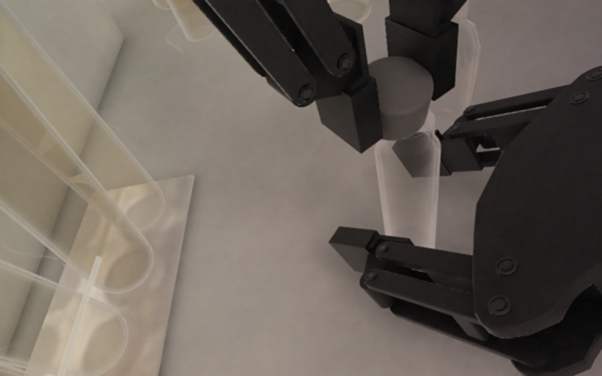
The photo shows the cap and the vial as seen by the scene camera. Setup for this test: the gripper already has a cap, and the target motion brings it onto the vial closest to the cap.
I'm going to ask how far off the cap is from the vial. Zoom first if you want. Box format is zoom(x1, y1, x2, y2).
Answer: zoom(340, 60, 470, 190)
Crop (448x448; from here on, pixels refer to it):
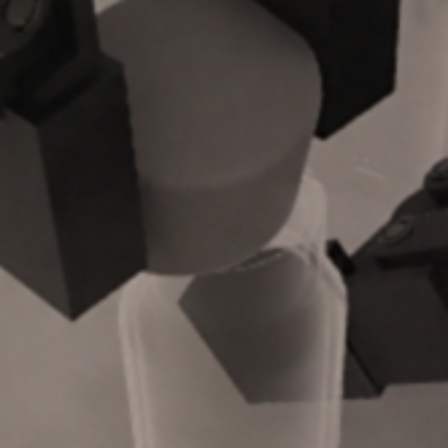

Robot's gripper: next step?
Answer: Tilt the cap's tail end 8 deg to the left and 9 deg further from the camera, pivoting on its lower end. Shift the cap 4.1 mm to the right. Then push it straight on.
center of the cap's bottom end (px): [174, 179]
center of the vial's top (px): [225, 197]
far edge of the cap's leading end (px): [171, 86]
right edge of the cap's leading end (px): [299, 177]
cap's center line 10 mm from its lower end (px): [185, 98]
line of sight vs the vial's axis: 47 deg
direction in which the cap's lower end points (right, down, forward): [0.11, 0.47, 0.88]
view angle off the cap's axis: 39 deg
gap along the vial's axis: 3.0 mm
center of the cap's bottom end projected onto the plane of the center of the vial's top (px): [176, 205]
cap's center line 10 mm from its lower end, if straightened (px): [165, 84]
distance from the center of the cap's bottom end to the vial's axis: 4.1 mm
